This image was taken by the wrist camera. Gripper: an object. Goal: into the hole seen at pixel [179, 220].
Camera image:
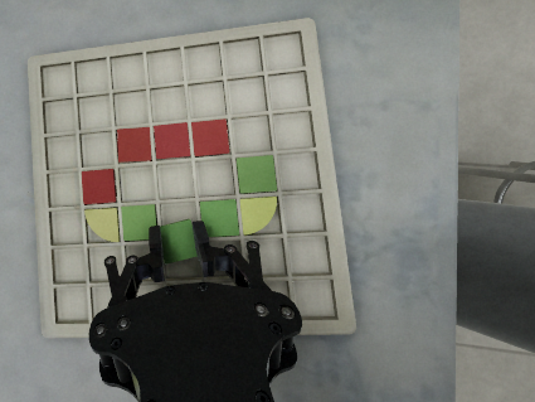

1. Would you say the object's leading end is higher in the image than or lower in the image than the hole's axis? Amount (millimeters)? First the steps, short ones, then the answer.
Leading end at (177, 240), hole at (179, 220)
Gap along the axis ≈ 3.2 mm
Pushed straight in, it lands at (177, 239)
Its miss has a component of 18.2 px toward the bottom of the picture
Scale that way ≈ 1.38 px/mm
Offset = 18.2 / 1.38 = 13.2 mm
Final answer: 13.2 mm lower

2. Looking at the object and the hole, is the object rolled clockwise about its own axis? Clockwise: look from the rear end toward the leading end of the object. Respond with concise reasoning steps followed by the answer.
Across its leading end, its midline runs from (160, 244) to (194, 236)
Matched to the hole, that would run from (159, 241) to (195, 239)
So it's rolled about 10° counterclockwise
Final answer: no

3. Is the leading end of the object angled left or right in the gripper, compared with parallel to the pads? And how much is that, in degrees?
Unclear from this view: somewhere between 35° left and 22° right. A closer look or another angle would help.

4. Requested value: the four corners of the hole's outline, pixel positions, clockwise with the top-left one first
(159, 203), (195, 201), (199, 238), (162, 240)

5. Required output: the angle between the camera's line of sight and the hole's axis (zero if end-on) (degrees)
13

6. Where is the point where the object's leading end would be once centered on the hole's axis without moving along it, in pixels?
(179, 221)
